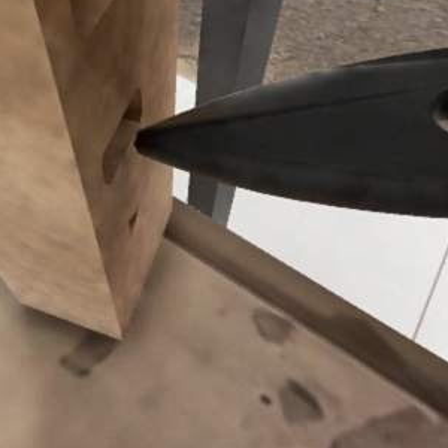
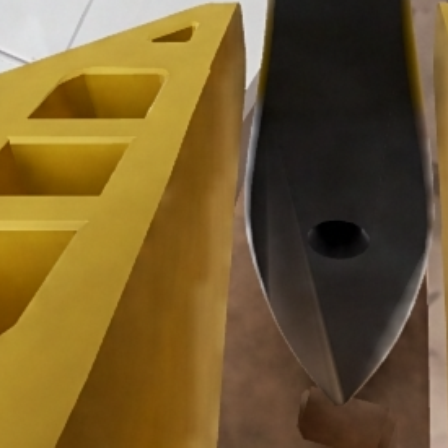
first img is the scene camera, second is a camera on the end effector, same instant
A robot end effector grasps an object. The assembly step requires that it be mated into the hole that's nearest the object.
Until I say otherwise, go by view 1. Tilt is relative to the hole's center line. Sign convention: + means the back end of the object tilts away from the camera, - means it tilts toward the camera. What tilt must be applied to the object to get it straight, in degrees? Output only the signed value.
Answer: +3.1

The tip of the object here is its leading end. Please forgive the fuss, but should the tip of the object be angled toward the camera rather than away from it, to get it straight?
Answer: Yes

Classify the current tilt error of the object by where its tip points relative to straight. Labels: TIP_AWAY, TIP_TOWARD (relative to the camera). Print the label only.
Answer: TIP_AWAY

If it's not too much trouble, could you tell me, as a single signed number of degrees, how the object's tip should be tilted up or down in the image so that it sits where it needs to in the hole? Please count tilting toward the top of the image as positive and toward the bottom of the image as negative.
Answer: +16.3°

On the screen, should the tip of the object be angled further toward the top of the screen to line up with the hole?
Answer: Yes

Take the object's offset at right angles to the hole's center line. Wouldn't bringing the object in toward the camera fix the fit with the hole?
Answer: Yes

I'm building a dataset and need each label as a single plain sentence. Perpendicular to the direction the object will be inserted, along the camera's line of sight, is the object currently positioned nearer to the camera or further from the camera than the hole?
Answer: It is positioned further from the camera.

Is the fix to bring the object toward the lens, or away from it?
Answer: Toward the lens, 5 mm.
